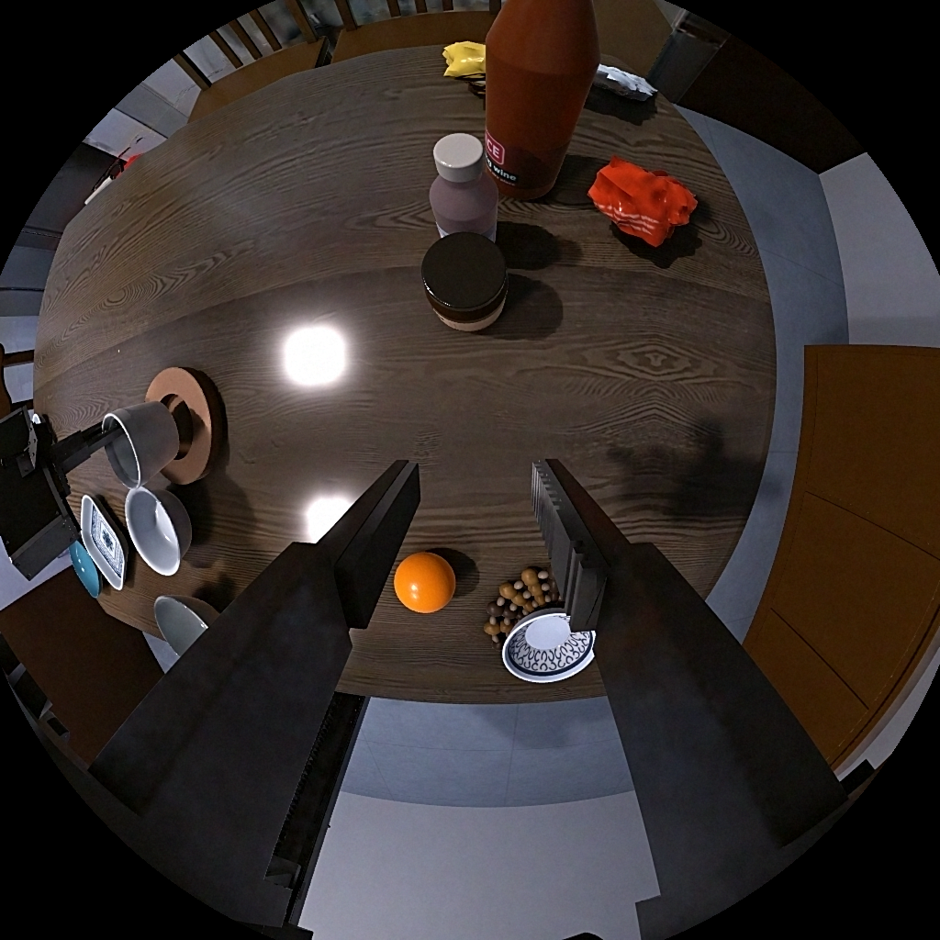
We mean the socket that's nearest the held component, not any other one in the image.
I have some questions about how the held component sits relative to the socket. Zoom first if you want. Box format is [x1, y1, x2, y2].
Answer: [100, 350, 240, 490]
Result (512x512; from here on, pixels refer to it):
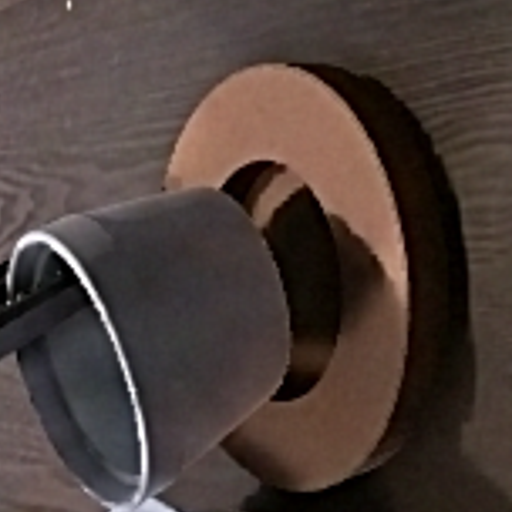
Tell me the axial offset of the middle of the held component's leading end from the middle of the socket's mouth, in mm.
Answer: 13.3 mm
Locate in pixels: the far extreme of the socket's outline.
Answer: [202, 297]
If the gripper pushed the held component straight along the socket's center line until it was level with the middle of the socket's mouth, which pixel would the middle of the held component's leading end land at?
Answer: [259, 285]
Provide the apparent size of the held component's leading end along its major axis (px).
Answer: 219 px
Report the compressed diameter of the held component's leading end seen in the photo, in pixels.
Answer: 103 px
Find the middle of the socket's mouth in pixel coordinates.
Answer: [266, 282]
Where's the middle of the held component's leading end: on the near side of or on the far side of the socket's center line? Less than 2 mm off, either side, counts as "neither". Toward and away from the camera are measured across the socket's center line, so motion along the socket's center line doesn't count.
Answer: Far side
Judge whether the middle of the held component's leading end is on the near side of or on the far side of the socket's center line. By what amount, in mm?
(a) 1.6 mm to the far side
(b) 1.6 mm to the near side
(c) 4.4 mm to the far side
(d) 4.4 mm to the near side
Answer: c
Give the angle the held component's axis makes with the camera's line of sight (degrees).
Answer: 60°
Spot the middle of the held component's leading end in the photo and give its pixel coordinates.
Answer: [230, 292]
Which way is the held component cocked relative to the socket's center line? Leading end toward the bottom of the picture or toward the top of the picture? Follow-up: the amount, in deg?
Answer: Up, 11°
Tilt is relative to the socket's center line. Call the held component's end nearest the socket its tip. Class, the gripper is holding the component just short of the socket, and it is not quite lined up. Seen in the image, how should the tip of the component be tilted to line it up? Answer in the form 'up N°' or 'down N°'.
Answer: down 11°
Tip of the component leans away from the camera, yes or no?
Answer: No
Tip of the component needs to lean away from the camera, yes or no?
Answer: Yes
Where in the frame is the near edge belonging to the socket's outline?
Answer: [339, 266]
